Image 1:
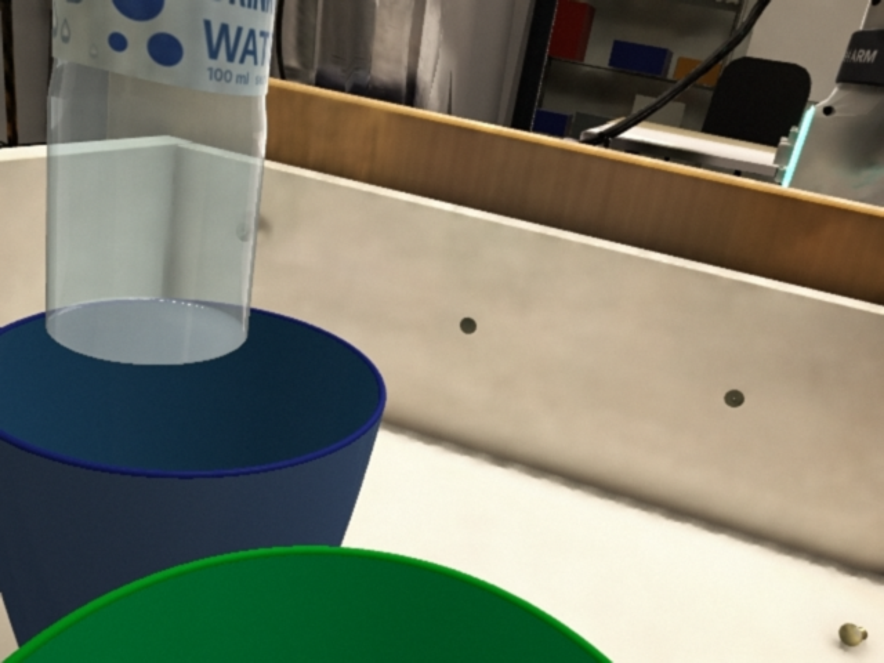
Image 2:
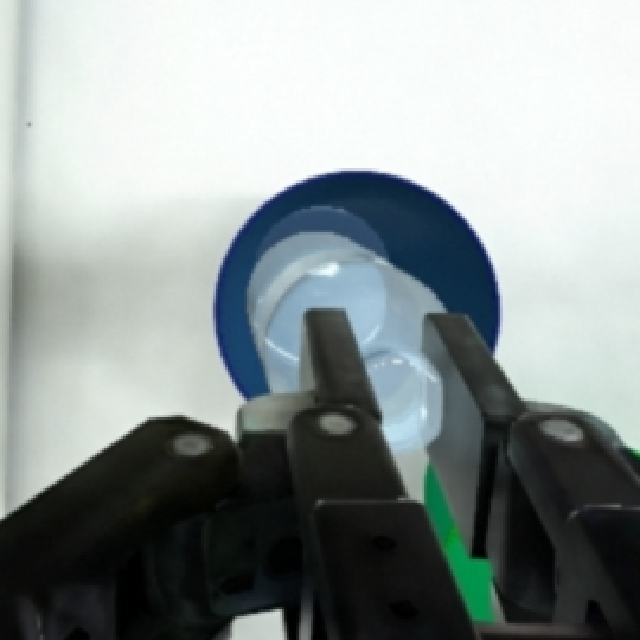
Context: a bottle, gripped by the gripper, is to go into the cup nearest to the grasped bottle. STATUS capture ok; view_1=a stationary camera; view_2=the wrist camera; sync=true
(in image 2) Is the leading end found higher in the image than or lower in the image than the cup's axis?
Higher
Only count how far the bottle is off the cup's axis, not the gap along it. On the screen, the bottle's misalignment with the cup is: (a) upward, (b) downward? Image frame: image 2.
(a) upward
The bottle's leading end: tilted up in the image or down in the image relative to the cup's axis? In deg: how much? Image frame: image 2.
Down, 1 deg
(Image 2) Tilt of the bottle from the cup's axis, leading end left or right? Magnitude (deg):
Right, 1 deg
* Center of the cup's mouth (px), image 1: (190, 366)
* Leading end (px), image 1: (150, 332)
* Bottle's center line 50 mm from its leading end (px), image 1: (164, 73)
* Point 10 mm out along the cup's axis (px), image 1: (193, 319)
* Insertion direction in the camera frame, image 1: [-0.18, 0.92, 0.34]
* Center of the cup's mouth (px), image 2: (356, 312)
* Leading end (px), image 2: (316, 300)
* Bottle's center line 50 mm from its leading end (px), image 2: (340, 332)
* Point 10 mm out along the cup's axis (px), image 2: (362, 319)
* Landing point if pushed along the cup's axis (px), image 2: (314, 298)
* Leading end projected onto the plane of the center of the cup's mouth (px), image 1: (150, 346)
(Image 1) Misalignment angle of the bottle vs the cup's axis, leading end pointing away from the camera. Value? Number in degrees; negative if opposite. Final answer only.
-1
